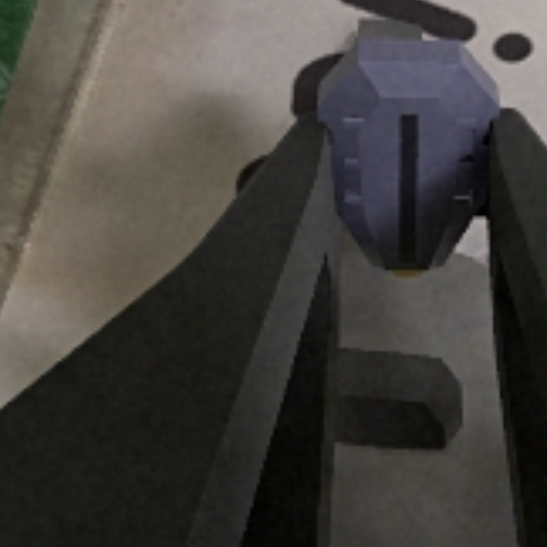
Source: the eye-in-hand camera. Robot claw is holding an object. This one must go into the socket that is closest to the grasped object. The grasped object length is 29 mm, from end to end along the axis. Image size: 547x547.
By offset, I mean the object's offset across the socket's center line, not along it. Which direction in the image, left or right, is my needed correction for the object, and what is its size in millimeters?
Right, 1 mm
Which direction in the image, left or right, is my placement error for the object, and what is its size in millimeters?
Left, 1 mm
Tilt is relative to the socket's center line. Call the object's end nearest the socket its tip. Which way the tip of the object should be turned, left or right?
It should be turned to the left.
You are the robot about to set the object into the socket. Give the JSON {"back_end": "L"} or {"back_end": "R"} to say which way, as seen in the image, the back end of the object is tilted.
{"back_end": "L"}
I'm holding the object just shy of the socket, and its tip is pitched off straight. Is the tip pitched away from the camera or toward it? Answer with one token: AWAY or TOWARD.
TOWARD
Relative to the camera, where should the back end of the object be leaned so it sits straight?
Toward the camera
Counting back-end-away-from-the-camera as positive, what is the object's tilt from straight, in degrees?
8 degrees
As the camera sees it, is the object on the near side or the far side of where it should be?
the near side
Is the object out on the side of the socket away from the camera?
No
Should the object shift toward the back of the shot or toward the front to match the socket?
Toward the back
